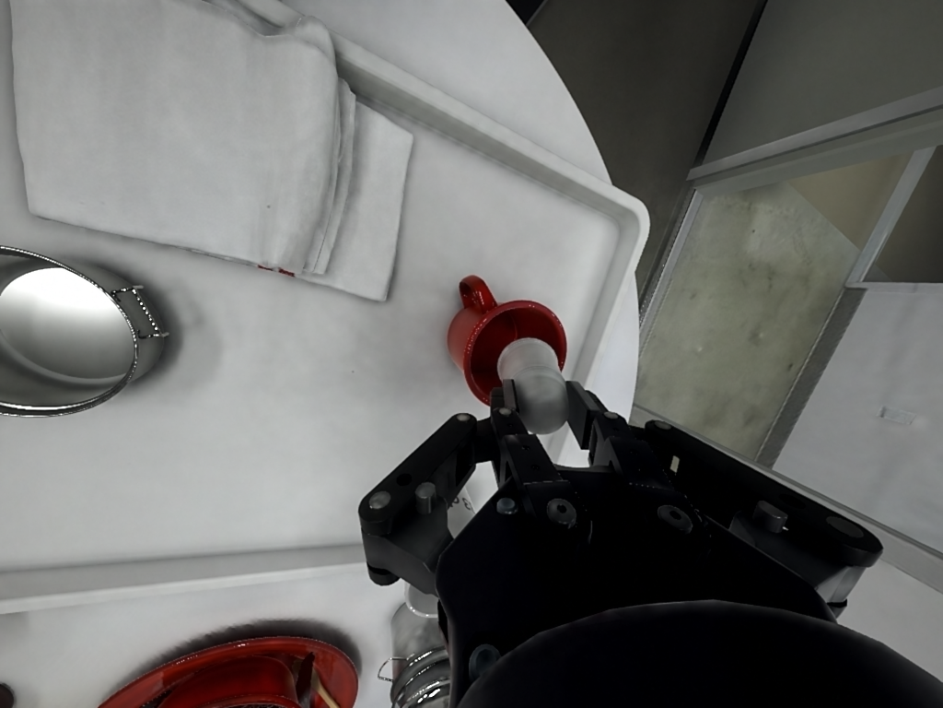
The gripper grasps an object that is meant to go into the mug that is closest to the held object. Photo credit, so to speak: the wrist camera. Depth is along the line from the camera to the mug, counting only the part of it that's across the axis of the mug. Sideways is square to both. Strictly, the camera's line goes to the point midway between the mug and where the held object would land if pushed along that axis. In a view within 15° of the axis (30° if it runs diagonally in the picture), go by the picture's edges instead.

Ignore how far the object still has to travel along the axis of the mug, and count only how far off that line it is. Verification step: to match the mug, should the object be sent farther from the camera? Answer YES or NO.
NO
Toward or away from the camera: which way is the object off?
Away from the camera
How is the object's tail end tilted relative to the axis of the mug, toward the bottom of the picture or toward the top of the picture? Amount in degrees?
down, 14°
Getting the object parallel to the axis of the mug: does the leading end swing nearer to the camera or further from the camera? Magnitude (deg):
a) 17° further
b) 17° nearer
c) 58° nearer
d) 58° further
b
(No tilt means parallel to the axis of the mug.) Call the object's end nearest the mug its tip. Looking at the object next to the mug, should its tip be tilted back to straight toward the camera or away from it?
Its tip should be tilted back toward the camera.
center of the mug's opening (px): (519, 358)
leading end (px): (527, 366)
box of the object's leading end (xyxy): [497, 337, 557, 393]
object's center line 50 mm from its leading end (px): (538, 396)
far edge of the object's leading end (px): (550, 382)
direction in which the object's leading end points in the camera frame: [0.06, -0.32, 0.95]
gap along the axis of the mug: 10 mm
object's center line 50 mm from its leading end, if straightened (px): (569, 391)
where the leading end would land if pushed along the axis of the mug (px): (520, 362)
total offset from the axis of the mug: 4 mm
